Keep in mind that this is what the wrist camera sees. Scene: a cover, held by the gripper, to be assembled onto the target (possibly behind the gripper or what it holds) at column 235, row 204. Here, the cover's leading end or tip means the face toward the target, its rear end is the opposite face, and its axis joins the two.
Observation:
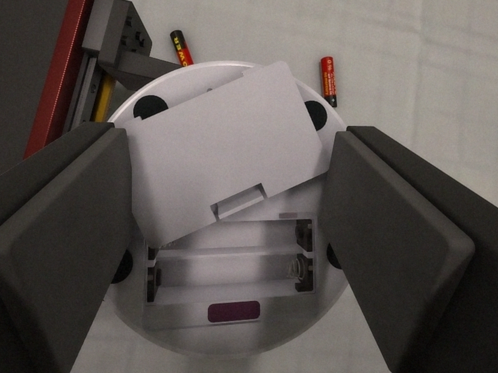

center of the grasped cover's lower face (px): (236, 192)
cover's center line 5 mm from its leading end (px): (237, 196)
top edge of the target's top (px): (235, 59)
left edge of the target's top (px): (74, 208)
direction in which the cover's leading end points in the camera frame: [-0.05, -0.03, 1.00]

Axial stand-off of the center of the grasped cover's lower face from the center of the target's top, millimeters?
Hard to tell from nearly end-on: roughly 0 to 5 mm. A look from the side would settle it.
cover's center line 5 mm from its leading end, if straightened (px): (239, 194)
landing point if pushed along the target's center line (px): (234, 191)

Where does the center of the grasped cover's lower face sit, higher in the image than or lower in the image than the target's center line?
higher

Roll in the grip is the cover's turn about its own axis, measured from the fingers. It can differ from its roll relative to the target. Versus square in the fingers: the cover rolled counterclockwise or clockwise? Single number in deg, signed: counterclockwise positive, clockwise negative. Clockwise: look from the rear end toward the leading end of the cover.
25

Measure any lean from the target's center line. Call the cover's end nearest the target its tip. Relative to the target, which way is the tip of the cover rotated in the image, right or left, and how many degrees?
Right, 6 degrees

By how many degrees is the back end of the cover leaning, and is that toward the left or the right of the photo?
6°, toward the left.

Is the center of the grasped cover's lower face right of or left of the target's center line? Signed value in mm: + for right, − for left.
-0.2

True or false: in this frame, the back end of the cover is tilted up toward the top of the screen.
False

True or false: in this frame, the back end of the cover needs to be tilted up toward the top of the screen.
True
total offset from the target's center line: 3.7 mm
